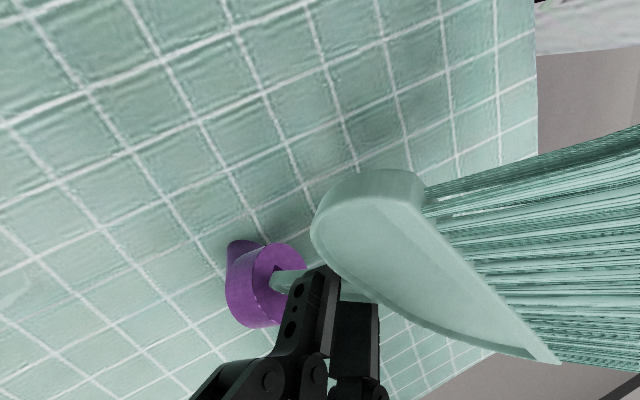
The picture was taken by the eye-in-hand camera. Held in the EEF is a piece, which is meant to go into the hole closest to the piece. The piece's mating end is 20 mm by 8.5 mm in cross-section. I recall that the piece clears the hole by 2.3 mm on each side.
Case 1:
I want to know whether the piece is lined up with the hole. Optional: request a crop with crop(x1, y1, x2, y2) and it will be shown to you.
crop(220, 240, 320, 340)
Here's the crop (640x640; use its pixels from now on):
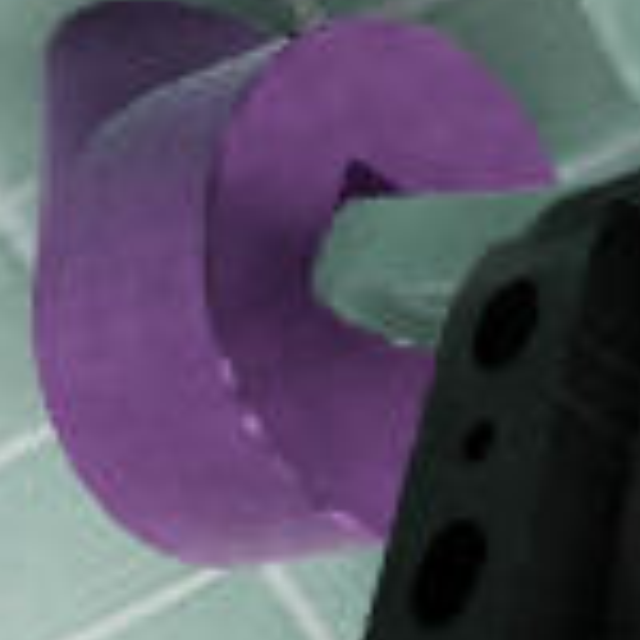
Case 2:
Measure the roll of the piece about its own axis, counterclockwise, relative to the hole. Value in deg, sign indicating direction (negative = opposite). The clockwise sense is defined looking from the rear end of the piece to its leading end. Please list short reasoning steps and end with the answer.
Across its leading end, its midline runs from (339, 319) to (372, 242)
Matched to the hole, that would run from (338, 318) to (373, 242)
So it's rolled about 2° counterclockwise
Answer: 2
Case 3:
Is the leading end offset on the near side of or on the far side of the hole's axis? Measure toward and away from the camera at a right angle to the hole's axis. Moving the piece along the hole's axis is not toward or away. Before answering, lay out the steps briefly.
Leading end at (356, 280), hole at (413, 262)
Gap along the axis ≈ 1.2 mm
Pushed straight in, it lands at (348, 282)
Its miss has a component of 67.8 px to the near side
Scale that way ≈ 6.96 px/mm
Offset = 67.8 / 6.96 = 9.7 mm
Answer: near side
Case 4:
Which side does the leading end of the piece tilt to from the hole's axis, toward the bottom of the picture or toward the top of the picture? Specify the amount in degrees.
up, 8 degrees
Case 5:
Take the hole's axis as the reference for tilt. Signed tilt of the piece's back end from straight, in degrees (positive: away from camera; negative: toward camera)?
-13°
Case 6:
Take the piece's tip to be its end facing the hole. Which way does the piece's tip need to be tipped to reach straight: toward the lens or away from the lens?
Toward the lens, by 13°.
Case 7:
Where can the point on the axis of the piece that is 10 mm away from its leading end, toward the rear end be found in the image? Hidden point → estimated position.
(409, 279)
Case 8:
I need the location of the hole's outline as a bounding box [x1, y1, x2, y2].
[315, 152, 502, 371]
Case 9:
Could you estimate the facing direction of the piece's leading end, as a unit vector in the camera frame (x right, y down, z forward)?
[-0.64, 0.23, 0.73]
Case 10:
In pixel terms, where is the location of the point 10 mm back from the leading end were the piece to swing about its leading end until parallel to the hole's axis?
(424, 261)
